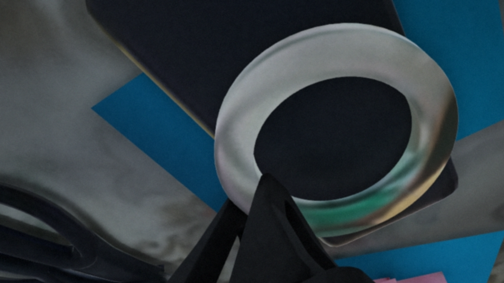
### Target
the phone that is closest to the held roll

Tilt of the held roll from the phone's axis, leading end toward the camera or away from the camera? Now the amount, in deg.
away, 4°

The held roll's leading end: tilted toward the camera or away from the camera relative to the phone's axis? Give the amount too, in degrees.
away, 4°

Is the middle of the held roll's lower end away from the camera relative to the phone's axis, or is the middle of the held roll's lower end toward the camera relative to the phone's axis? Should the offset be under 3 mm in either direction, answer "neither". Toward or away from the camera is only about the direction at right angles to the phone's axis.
away

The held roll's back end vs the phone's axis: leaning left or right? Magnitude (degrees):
right, 3°

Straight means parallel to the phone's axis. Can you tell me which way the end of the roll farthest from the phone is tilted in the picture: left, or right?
Right

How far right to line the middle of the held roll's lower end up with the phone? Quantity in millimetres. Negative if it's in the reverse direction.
-1.2

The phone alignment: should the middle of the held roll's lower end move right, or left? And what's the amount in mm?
left, 1.2 mm

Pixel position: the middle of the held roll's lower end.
[332, 142]

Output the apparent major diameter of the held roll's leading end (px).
238 px

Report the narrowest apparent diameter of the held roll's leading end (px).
191 px

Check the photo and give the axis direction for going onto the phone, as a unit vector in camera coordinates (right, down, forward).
[-0.10, -0.68, 0.73]

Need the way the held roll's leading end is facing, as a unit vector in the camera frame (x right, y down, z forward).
[-0.12, -0.62, 0.78]

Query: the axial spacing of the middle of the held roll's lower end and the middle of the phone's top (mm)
6.1 mm

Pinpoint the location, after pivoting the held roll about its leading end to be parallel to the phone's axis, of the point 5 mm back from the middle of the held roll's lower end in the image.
[335, 150]

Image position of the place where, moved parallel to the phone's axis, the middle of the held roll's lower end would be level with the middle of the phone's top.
[330, 133]
